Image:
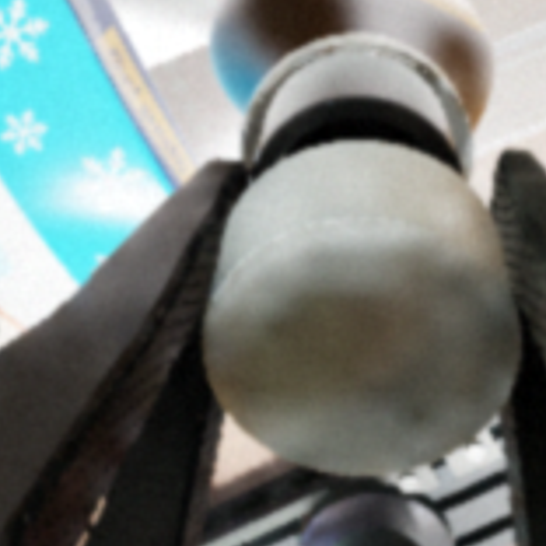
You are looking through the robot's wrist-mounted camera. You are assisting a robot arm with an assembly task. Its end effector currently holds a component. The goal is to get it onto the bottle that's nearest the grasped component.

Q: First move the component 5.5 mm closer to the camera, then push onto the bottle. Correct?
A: Not yet. Swing the component's tail end 6° closer to the camera, pivoting on its leading end. Then make that move, and guide it straight on.
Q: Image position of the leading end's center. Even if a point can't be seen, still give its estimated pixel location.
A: (360, 264)
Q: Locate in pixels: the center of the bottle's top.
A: (357, 200)
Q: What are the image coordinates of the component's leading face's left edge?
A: (221, 266)
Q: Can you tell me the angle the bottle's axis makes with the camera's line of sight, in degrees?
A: 26
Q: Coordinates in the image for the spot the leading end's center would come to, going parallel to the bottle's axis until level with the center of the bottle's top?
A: (360, 245)
